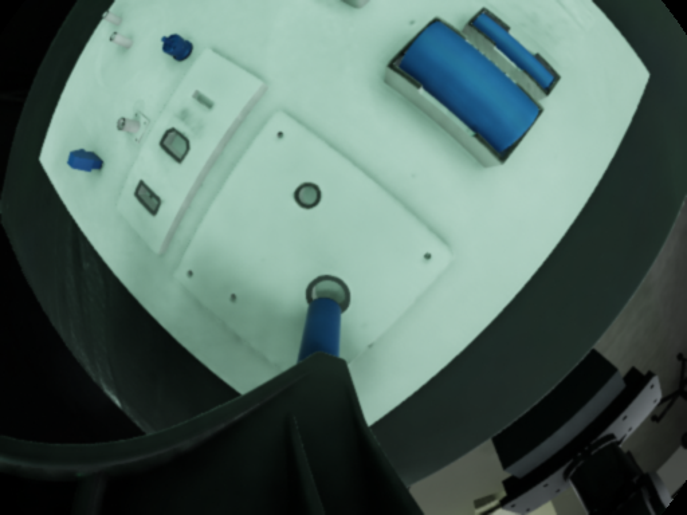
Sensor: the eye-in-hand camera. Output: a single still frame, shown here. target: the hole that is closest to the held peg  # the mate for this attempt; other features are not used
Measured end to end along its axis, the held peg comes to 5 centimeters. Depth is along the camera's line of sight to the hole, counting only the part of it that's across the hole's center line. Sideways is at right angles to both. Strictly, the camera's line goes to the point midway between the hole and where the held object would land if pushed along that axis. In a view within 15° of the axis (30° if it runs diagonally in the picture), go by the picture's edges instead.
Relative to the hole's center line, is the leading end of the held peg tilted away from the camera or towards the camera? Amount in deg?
towards, 12°

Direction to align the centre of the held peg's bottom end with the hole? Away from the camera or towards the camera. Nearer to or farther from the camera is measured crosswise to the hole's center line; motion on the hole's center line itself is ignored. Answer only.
towards

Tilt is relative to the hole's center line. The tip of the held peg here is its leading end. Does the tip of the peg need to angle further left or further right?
Further right

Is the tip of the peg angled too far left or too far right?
Too far left

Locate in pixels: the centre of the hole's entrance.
(328, 296)

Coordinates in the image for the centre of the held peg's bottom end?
(324, 310)

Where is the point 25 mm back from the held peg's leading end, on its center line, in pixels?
(319, 348)

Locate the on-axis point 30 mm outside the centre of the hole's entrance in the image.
(316, 323)

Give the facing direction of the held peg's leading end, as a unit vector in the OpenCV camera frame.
[0.02, -0.46, 0.89]

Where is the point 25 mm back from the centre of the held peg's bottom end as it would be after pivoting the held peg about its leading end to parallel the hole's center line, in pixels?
(314, 335)
